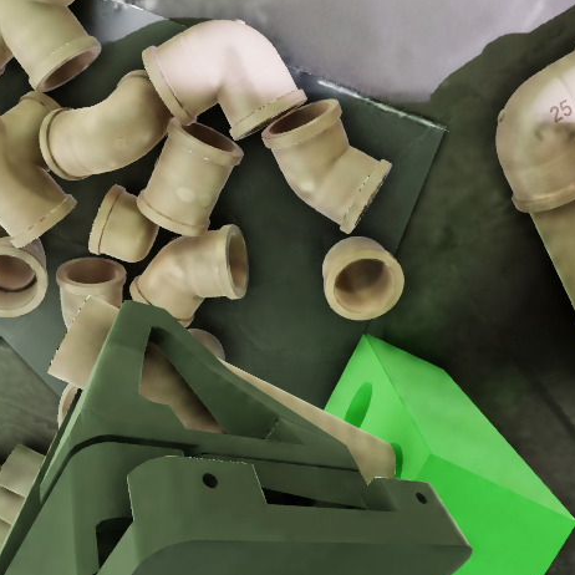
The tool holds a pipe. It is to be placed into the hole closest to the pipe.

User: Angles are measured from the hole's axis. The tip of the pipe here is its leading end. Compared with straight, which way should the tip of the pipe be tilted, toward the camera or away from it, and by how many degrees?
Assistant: Toward the camera, 9°
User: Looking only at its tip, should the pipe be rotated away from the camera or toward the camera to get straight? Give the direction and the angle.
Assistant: Toward the camera, 9°
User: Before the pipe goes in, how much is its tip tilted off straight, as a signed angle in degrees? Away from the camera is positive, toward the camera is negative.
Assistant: +9°
